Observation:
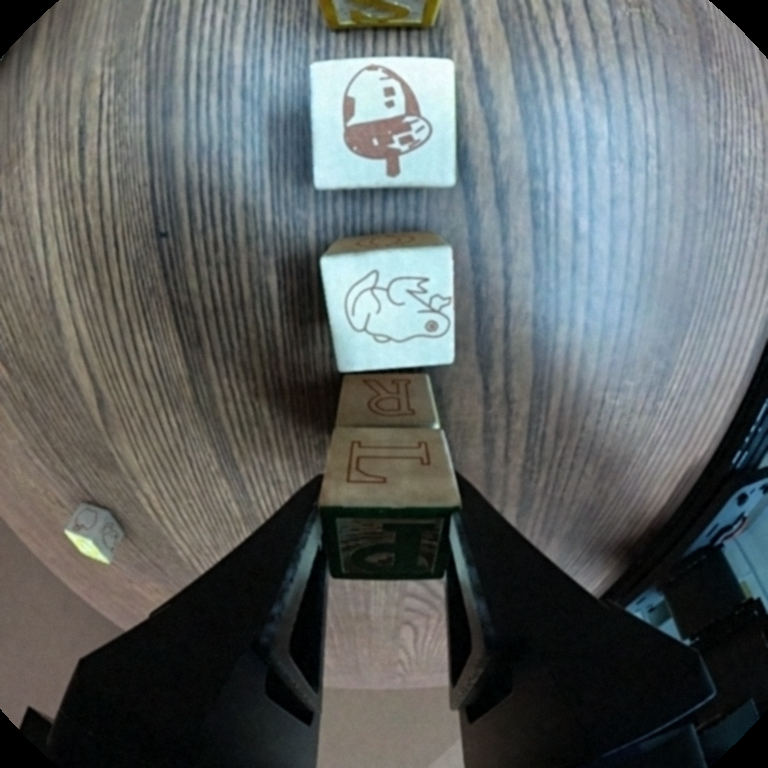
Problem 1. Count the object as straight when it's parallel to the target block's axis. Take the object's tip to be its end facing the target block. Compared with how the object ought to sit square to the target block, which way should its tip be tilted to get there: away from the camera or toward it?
Toward it
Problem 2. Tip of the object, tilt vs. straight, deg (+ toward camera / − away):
-5°
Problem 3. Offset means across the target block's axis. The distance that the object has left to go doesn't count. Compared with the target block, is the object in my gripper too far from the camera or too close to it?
It's too close to the camera.
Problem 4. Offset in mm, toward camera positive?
2 mm
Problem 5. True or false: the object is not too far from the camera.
True
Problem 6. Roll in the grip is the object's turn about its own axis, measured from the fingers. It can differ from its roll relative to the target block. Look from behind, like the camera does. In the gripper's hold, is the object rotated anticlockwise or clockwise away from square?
It's rotated clockwise by 2 degrees.
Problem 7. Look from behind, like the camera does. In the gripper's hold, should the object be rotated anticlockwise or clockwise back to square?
It should be rotated anticlockwise by 2 degrees.
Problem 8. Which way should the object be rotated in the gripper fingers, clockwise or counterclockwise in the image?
Counterclockwise
